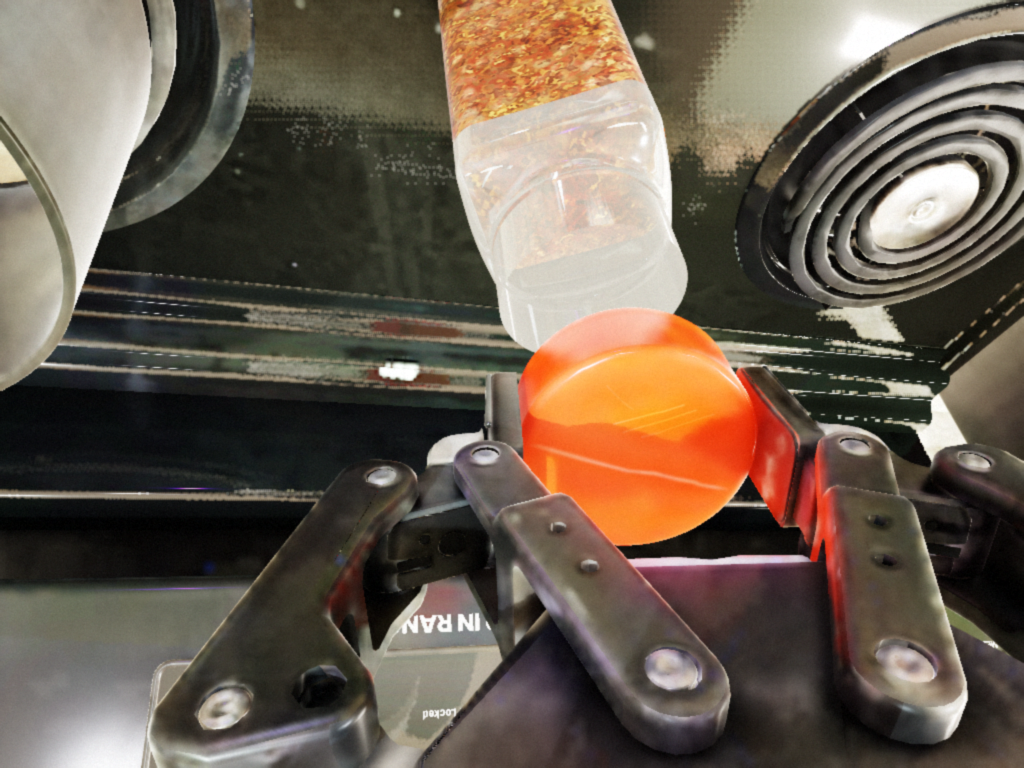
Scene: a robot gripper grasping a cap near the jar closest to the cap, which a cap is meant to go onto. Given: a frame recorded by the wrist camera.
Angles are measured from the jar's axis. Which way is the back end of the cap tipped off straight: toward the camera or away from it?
The back end is tipped toward the camera.

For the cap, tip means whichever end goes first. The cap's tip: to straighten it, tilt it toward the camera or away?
Toward, by 24°.

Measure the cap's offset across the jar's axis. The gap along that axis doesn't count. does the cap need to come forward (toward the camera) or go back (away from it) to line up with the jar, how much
forward, 12 mm
